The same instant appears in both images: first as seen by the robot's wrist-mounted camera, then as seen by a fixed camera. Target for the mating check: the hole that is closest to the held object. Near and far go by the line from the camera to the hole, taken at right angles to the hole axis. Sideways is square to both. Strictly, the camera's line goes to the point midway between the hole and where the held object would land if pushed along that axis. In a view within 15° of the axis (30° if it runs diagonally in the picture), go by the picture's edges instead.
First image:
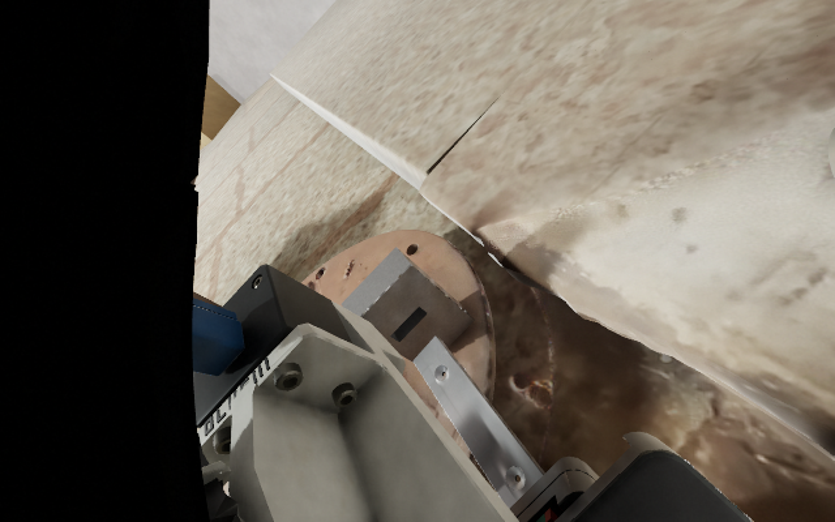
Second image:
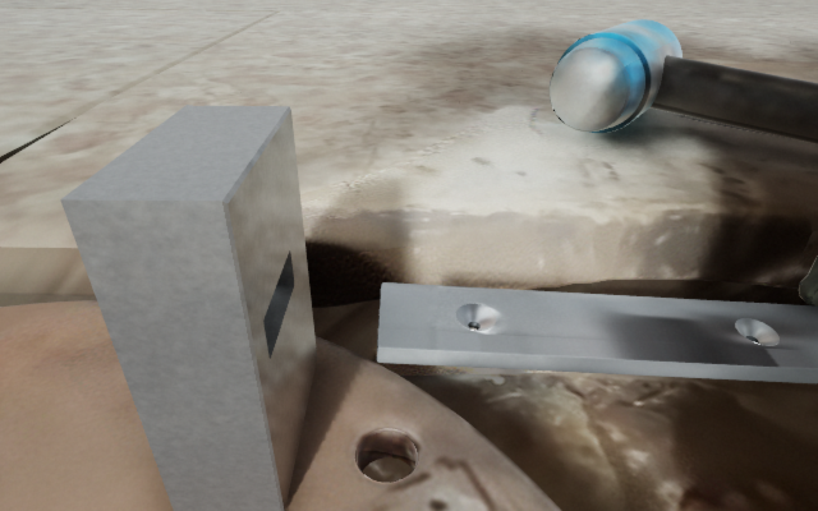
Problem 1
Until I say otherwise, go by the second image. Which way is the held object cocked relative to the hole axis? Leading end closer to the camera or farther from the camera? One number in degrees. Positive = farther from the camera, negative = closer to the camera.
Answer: -2

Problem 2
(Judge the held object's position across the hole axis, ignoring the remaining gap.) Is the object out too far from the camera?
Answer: Yes

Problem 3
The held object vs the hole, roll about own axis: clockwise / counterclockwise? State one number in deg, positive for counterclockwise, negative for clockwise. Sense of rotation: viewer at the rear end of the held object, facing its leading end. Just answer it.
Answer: 4

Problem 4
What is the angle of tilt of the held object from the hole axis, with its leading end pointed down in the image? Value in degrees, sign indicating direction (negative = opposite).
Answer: -3

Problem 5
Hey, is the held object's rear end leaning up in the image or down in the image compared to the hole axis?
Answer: down
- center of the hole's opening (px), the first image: (409, 324)
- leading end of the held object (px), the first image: (426, 349)
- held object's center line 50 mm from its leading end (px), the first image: (472, 414)
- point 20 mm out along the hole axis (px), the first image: (422, 344)
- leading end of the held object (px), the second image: (378, 319)
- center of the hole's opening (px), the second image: (280, 300)
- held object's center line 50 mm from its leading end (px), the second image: (603, 331)
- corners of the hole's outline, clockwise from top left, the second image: (290, 248), (294, 284), (269, 360), (263, 320)
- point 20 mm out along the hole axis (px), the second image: (374, 300)
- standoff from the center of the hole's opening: 21.0 mm
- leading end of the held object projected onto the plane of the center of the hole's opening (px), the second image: (282, 319)
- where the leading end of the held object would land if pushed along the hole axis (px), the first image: (412, 328)
